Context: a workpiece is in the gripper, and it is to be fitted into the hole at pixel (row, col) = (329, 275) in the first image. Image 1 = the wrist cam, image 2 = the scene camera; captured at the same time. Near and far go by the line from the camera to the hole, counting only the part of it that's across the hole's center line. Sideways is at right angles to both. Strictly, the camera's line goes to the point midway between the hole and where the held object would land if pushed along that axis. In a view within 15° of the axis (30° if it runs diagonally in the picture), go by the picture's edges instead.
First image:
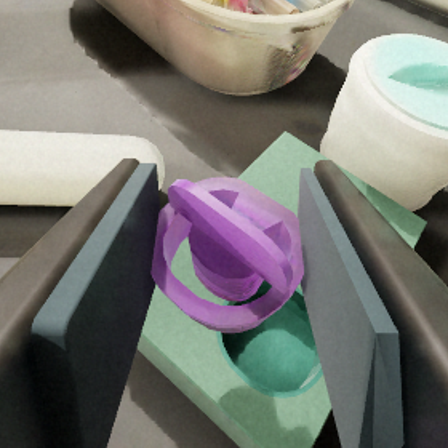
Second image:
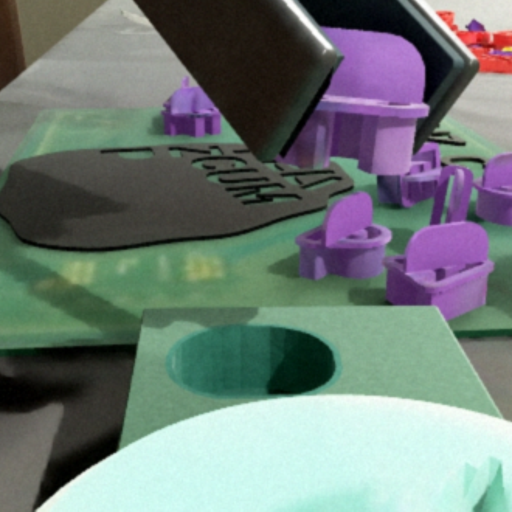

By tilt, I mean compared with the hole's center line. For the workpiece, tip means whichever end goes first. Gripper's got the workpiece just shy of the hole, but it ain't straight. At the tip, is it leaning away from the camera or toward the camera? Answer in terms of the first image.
Away
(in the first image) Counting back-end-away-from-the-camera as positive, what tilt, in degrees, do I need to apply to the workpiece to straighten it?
4 degrees
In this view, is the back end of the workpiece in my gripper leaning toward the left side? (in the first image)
Yes
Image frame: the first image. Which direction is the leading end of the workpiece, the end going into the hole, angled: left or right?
right
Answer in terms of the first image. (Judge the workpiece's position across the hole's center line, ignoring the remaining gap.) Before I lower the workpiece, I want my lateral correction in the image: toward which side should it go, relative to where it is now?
The right.
